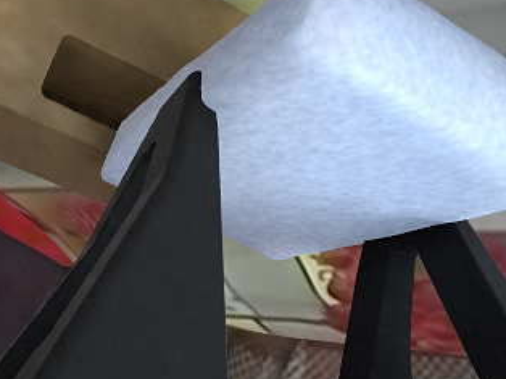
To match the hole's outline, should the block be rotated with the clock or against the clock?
against

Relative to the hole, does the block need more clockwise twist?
No.

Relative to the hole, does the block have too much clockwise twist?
Yes.

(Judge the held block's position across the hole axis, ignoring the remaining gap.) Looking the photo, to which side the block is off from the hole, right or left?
Right

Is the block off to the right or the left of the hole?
It's off to the right.

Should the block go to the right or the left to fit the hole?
It should go to the left.

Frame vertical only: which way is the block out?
Toward the bottom

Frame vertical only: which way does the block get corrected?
Toward the top

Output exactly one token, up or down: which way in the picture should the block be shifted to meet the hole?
up
